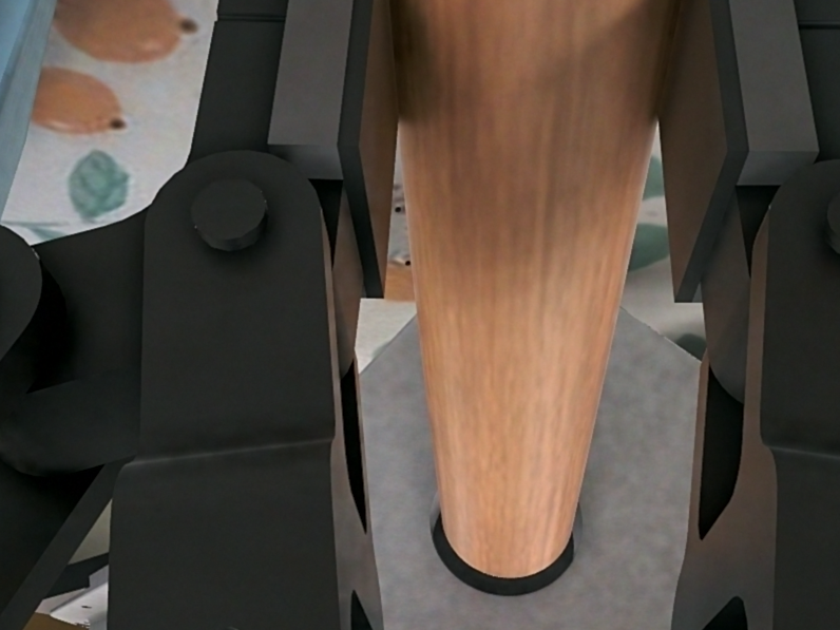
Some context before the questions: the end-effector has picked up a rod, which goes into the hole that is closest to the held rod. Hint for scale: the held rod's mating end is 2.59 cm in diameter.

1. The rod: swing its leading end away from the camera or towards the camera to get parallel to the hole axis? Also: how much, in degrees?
Away, 7°
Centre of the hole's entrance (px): [506, 521]
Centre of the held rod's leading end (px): [507, 516]
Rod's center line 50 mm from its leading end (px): [514, 382]
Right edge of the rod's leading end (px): [573, 525]
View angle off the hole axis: 17°
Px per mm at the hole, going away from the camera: 4.9
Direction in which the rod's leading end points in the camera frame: [0.00, 0.53, 0.85]
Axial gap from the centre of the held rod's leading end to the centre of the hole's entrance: 3.8 mm
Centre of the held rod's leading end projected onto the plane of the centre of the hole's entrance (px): [506, 522]
